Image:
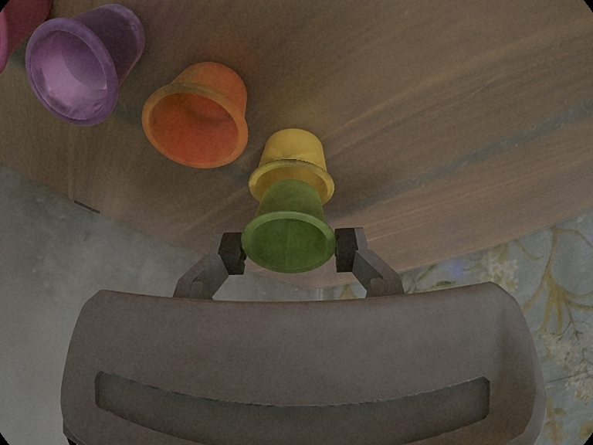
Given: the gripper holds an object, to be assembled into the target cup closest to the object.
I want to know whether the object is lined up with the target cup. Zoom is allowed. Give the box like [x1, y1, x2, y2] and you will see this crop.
[220, 150, 370, 300]
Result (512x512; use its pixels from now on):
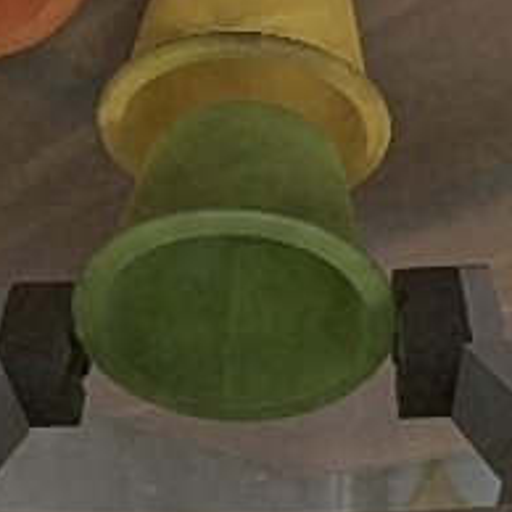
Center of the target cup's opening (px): (242, 140)
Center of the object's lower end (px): (243, 177)
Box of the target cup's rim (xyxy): [120, 60, 366, 204]
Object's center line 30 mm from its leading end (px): (236, 298)
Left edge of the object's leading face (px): (144, 171)
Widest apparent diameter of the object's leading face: 198 px
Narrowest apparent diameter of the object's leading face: 152 px
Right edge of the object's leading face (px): (342, 184)
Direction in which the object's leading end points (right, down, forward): [0.02, -0.70, 0.72]
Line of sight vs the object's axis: 40 deg
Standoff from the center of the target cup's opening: 8.5 mm
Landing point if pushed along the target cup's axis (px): (246, 139)
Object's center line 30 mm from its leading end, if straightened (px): (233, 328)
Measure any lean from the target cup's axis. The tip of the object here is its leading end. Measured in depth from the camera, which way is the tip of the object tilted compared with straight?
Away from the camera
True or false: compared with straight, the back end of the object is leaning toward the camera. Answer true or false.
true
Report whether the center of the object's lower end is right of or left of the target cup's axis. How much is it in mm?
Right, 0.6 mm
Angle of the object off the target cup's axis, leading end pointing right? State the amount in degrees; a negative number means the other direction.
0
